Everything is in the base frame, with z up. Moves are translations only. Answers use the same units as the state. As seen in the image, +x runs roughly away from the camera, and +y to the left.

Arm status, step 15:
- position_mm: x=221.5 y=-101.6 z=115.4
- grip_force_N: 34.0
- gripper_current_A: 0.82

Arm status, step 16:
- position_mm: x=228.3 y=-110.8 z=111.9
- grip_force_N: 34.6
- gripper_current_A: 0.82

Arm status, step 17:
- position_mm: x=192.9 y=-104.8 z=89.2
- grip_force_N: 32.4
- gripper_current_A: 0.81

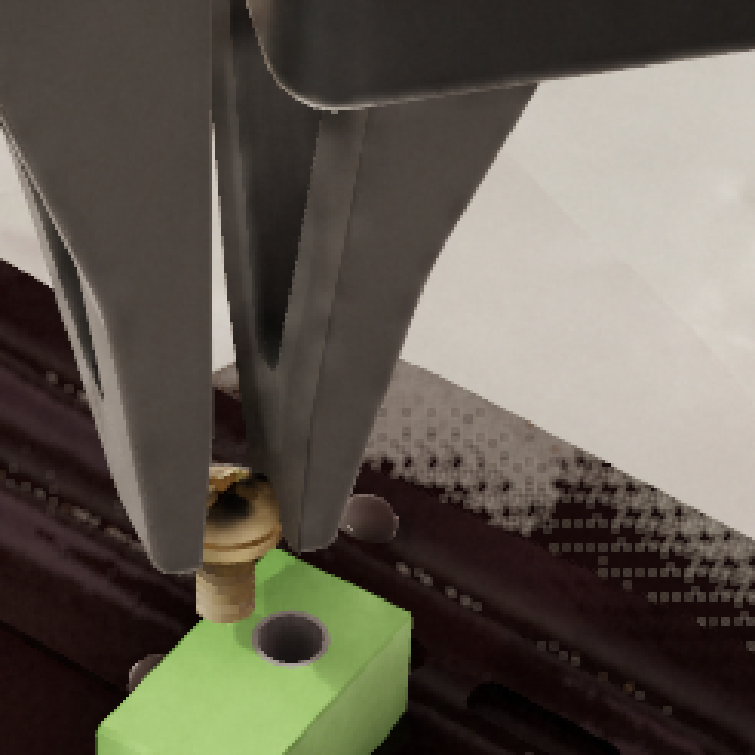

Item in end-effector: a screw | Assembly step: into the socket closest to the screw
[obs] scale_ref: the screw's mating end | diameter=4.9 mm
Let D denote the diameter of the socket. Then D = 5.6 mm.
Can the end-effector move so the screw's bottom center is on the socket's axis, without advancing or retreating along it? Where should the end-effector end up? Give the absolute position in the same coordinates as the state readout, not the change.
x=192.2 y=-110.4 z=89.2
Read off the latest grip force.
32.4 N
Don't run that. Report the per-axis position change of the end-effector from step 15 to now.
x=-28.6 y=-3.2 z=-26.2
